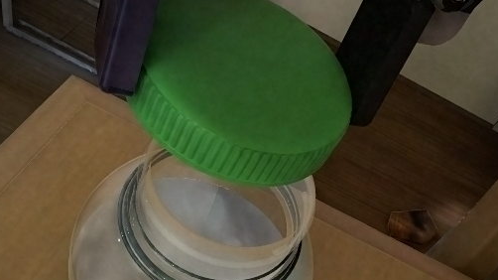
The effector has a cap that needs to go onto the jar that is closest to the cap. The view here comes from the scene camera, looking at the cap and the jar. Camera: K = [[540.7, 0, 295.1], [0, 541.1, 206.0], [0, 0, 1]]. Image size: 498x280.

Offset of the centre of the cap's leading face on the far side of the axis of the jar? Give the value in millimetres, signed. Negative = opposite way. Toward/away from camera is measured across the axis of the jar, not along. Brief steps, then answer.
Bottom at (236, 93), jar at (235, 174)
Gap along the axis ≈ 14.6 mm
Pushed straight on, it lands at (222, 129)
Its miss has a component of 36.3 px away from the camera
Scale that way ≈ 2.64 px/mm
Offset = 36.3 / 2.64 = 13.7 mm
So: 13.7
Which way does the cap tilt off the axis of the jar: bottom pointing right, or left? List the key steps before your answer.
Bottom at (236, 93)
10 mm back along its center line: (249, 66)
If it were straight, that would be at (247, 64)
The difference has a component of 3.1 px right
At about 4.05 px/mm, that's 3.1 / 4.05 = 0.8 mm
Its rear end leans asin(0.8 / 10) = 5° that way, so its bottom points left
So: left
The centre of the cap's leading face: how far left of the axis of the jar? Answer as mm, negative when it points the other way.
8.1
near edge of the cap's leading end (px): (200, 171)
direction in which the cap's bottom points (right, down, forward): [-0.43, 0.53, 0.74]
